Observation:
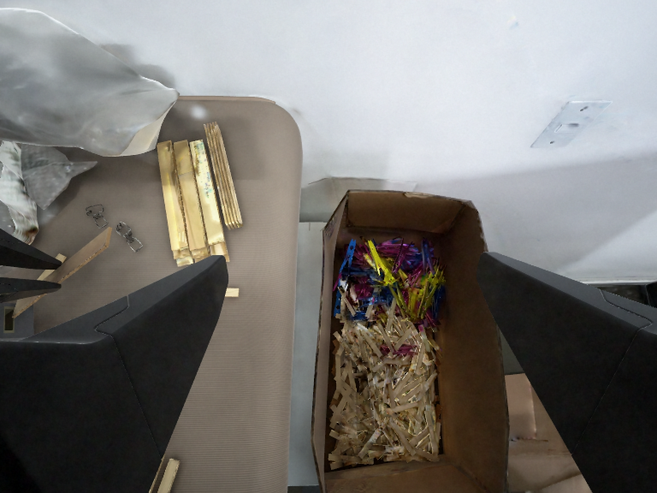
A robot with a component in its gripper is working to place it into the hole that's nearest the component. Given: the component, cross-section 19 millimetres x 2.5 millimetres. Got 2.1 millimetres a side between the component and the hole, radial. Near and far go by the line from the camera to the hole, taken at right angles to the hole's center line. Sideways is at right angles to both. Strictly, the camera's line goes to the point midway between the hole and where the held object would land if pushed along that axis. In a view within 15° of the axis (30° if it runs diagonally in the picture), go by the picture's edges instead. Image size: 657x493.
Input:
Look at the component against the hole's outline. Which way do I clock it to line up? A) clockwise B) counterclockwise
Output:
B

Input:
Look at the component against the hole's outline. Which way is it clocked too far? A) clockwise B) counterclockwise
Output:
A

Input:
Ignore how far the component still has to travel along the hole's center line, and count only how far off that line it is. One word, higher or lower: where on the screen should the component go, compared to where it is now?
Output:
lower

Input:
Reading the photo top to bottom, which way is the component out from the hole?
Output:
Toward the top

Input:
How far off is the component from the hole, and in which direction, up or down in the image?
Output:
4.3 mm up

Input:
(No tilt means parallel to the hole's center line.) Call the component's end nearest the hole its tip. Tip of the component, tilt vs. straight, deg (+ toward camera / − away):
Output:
-7°

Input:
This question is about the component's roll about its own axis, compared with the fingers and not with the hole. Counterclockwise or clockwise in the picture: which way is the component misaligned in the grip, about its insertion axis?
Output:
clockwise
